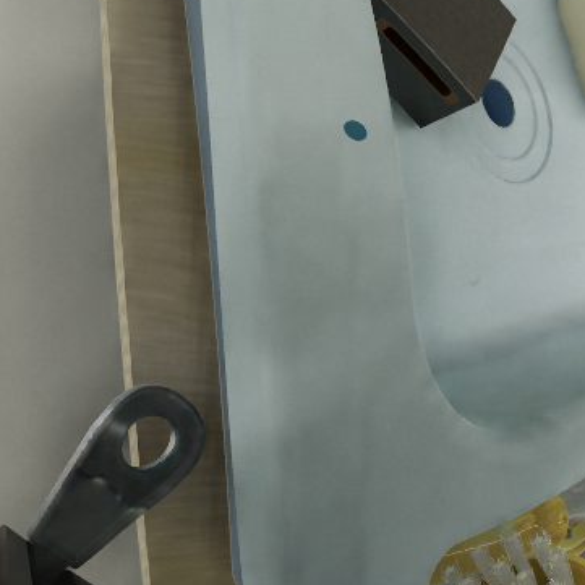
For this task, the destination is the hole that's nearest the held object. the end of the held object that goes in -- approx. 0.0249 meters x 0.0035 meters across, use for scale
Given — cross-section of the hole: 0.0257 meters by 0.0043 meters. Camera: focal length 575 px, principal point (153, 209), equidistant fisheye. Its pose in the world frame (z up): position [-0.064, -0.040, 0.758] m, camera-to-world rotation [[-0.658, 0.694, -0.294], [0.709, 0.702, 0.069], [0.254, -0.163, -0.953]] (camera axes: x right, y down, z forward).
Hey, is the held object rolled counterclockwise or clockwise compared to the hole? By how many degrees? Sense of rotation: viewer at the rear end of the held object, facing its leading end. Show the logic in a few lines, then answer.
Across its leading end, its midline runs from (164, 379) to (205, 417)
Matched to the hole, that would run from (162, 378) to (208, 418)
So it's rolled about 12° clockwise
So: 12 degrees clockwise
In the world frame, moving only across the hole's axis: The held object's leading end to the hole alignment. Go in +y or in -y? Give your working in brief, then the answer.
Move right ≈ -0.8 mm, along [-0.05, 0.94, 0.33]
Move away from the camera ≈ -7.7 mm, along [-0.02, 0.33, -0.94]
y: -0.8 × 0.94 + -7.7 × 0.33 = -3.3 mm
So: -y
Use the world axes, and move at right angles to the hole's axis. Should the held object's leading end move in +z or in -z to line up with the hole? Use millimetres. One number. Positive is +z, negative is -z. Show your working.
Move right ≈ -0.8 mm, along [-0.05, 0.94, 0.33]
Move away from the camera ≈ -7.7 mm, along [-0.02, 0.33, -0.94]
z: -0.8 × 0.33 + -7.7 × -0.94 = 7.0 mm
So: +7.0
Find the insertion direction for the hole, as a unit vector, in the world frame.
[-1.00, -0.05, 0.00]
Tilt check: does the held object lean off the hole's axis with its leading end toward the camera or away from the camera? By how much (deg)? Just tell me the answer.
4 degrees away
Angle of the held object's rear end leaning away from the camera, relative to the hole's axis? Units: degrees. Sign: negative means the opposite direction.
-4
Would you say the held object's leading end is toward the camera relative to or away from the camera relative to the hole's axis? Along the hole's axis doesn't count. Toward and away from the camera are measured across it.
away
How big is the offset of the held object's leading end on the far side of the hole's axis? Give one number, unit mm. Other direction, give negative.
+7.7
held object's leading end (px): (185, 399)
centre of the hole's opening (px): (417, 62)
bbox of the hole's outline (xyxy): [381, 25, 453, 97]
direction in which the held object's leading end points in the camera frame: [0.62, -0.69, 0.36]
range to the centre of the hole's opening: 16.4 cm
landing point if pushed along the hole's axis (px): (410, 79)
